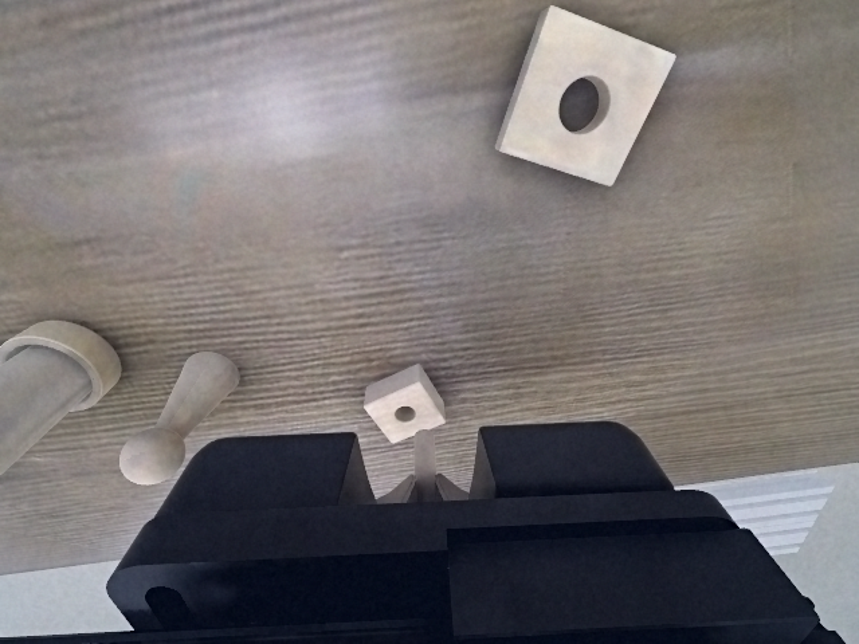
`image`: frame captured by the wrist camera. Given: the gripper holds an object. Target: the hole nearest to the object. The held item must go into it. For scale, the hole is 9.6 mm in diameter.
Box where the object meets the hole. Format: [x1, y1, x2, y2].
[350, 350, 490, 490]
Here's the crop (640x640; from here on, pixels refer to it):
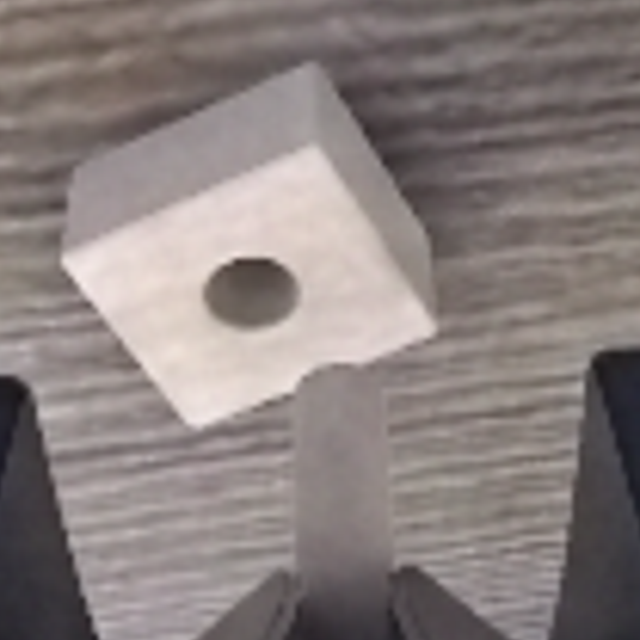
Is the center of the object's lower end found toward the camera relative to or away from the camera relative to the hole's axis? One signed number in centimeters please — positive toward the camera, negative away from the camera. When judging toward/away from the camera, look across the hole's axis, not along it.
+0.25
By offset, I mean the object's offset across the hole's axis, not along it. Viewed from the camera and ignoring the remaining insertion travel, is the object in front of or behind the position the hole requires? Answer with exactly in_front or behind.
in_front
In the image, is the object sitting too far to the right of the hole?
Yes
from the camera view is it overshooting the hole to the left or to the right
to the right
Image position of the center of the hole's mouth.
(252, 296)
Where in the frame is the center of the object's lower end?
(338, 393)
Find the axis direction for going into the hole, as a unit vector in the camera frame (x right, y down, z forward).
[-0.05, -0.49, 0.87]
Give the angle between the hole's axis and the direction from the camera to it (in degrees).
43
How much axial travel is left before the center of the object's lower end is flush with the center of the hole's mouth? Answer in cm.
1.64 cm
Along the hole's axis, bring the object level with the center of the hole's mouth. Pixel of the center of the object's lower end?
(333, 275)
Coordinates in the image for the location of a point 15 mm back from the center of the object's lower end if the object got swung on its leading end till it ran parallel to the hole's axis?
(345, 519)
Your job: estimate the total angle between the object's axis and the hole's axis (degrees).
2
